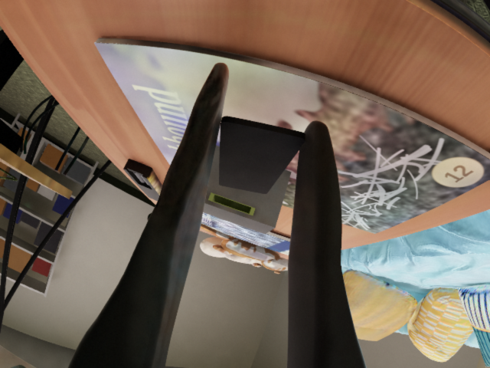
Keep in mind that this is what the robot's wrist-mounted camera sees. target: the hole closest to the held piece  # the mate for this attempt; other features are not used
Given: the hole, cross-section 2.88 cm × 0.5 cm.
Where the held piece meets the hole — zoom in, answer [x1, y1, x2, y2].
[170, 80, 350, 260]
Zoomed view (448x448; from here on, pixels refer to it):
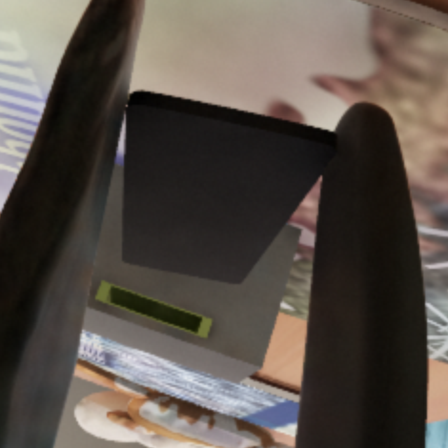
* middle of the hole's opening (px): (154, 309)
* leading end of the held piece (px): (182, 269)
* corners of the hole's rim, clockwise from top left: (111, 285), (202, 317), (197, 333), (105, 300)
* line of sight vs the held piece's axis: 16.3°
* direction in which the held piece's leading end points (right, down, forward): [-0.10, 0.28, 0.95]
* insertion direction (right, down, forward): [-0.11, 0.30, 0.95]

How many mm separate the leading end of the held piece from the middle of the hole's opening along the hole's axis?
Can't tell exactly from nearly end-on: roughly 48 to 68 mm. A side view would settle it.
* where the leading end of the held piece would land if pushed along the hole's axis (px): (163, 322)

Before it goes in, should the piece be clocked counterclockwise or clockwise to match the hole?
clockwise

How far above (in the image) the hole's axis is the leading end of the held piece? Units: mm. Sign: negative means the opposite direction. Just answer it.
-3.8

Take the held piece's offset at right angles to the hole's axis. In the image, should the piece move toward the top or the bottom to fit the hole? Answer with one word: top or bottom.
top

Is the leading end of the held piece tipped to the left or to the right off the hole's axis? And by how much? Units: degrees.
right, 0.8°

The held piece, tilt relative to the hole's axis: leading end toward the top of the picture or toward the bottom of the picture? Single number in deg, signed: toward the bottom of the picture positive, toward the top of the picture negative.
-1.4
